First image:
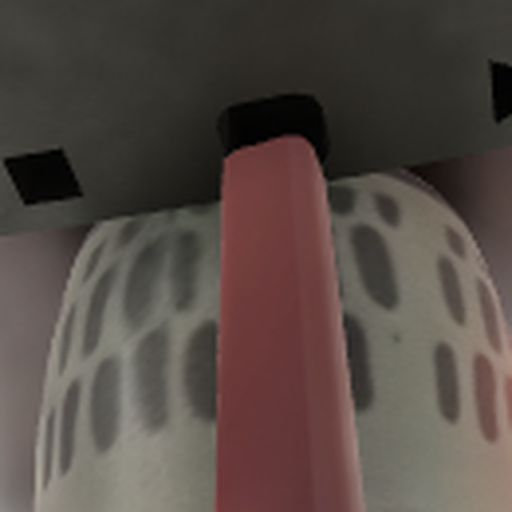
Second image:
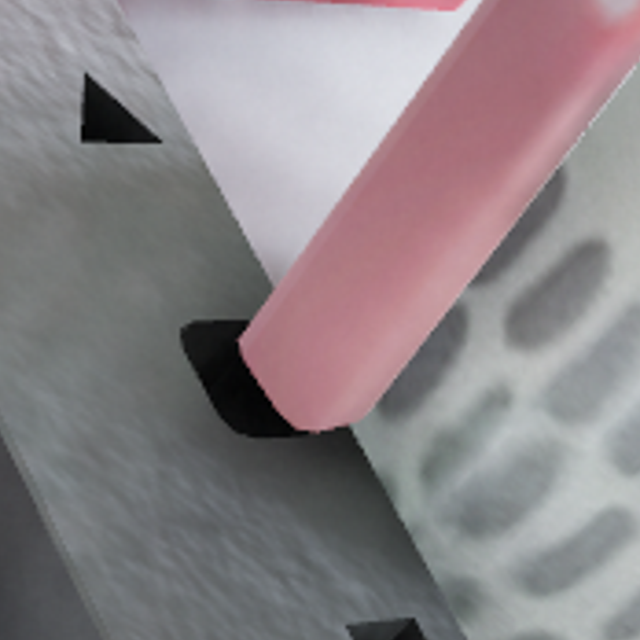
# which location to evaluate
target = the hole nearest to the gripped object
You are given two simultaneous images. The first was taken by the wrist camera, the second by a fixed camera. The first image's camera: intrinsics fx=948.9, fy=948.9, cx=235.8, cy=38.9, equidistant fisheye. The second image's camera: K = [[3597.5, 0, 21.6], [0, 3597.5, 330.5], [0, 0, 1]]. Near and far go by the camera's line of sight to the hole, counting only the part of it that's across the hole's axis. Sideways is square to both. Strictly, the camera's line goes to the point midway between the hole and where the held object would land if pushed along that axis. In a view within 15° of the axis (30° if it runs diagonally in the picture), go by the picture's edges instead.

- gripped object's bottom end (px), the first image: [274, 176]
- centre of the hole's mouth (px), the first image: [274, 136]
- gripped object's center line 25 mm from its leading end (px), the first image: [278, 267]
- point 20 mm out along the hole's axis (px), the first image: [279, 215]
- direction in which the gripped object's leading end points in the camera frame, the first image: [0.00, -0.45, 0.89]
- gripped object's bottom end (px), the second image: [304, 375]
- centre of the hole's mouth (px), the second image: [249, 378]
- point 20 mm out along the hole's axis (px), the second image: [335, 280]
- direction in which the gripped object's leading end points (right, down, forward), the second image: [-0.40, 0.61, 0.68]
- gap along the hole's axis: 2 mm
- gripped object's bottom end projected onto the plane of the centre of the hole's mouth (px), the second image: [294, 386]
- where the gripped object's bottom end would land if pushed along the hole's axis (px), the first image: [273, 167]
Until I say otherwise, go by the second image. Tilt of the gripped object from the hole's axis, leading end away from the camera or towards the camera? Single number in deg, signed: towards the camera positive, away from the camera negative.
-5
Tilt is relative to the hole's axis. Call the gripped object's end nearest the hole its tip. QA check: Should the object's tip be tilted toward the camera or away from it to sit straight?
The tip should be tilted 5° toward the camera.
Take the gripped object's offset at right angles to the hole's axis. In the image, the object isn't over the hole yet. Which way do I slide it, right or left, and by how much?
Left, 5 mm
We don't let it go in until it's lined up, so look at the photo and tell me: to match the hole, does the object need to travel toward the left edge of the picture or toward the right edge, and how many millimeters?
Toward the left edge, 5 mm
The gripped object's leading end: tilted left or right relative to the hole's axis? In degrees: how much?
4° right
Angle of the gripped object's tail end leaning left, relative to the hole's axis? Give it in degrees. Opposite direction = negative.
4
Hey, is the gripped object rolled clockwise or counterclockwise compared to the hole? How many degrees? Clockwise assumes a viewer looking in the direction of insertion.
6° counterclockwise
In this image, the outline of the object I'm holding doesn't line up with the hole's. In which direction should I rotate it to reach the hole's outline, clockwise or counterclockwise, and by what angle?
Clockwise, 6°.
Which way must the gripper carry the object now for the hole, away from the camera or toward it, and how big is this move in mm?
Toward the camera, 5 mm.
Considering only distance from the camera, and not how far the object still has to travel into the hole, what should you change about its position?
Move it closer to the camera
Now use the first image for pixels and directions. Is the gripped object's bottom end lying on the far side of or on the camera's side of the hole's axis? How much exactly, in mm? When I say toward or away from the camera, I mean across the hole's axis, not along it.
7 mm to the far side
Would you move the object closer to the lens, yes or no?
Yes
